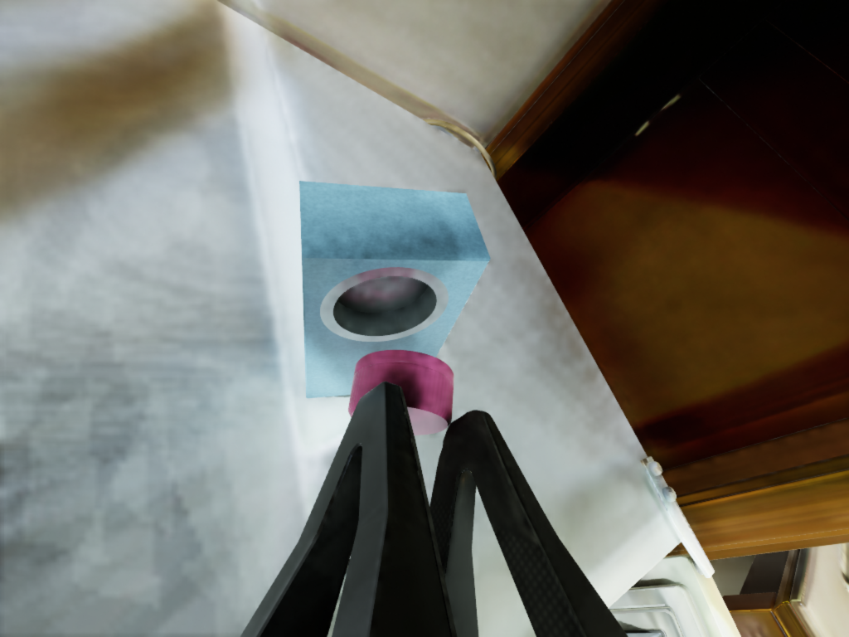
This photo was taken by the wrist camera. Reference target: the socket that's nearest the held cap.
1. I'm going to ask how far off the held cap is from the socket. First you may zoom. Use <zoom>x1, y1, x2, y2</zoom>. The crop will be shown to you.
<zoom>290, 240, 500, 450</zoom>
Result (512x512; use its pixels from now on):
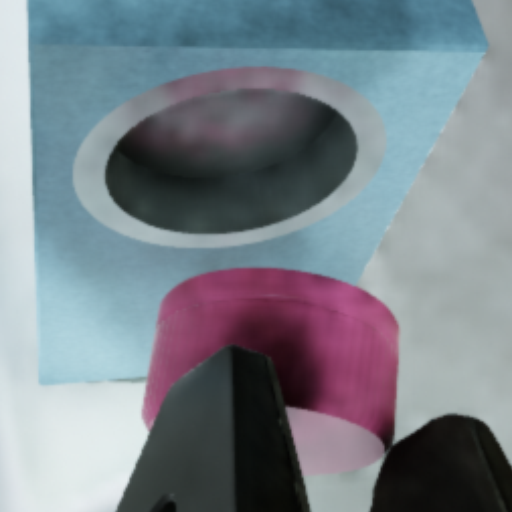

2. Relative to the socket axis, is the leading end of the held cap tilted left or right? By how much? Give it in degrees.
Right, 15.3°

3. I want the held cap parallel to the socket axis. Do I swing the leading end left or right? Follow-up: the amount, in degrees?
Left, 15.3°

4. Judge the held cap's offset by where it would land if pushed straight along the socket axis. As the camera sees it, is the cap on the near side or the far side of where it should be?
the far side

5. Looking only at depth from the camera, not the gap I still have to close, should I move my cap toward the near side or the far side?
Toward the near side.
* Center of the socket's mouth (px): [234, 169]
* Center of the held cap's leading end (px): [279, 320]
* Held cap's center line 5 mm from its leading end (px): [275, 357]
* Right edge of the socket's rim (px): [357, 148]
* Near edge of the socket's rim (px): [219, 91]
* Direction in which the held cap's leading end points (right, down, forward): [0.07, -0.85, 0.53]
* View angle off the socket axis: 56.2°
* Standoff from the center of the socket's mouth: 15 mm
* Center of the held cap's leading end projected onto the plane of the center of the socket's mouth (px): [261, 220]
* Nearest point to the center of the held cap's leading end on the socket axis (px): [252, 277]
